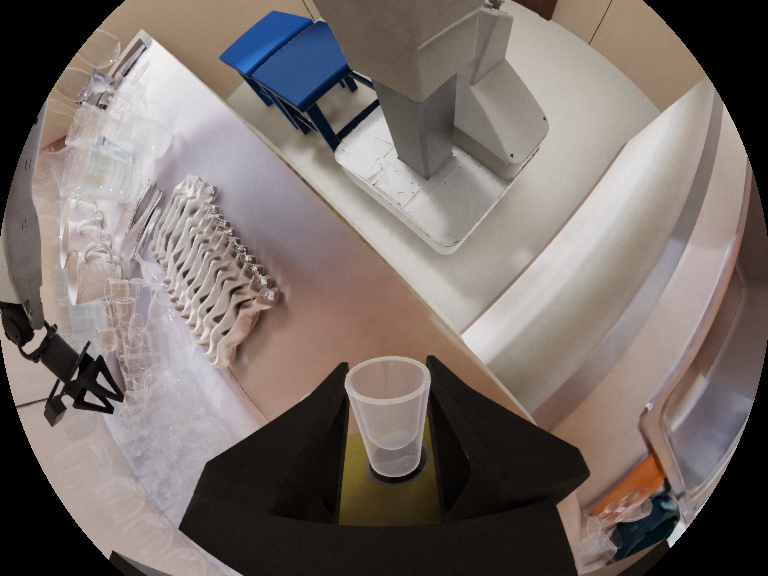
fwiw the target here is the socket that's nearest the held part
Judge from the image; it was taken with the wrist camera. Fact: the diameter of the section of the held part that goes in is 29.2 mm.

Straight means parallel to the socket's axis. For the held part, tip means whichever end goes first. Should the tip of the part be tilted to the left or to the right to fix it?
The tip should be tilted to the right.
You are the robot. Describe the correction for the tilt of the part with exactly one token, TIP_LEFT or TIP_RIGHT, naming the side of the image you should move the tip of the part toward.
TIP_RIGHT
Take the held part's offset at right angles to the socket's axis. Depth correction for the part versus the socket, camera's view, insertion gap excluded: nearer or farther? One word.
farther
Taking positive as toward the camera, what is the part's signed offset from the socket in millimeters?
+3.5 mm
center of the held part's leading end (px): (395,459)
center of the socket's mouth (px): (397,460)
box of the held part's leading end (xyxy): [370, 442, 420, 478]
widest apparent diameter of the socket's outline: 59 px
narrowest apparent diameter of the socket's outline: 42 px
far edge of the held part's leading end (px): (388,443)
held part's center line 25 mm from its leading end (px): (391,423)
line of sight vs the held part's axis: 40 degrees
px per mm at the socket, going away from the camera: 1.4
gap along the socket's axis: 5.7 mm
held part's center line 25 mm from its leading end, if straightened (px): (380,426)
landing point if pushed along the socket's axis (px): (397,465)
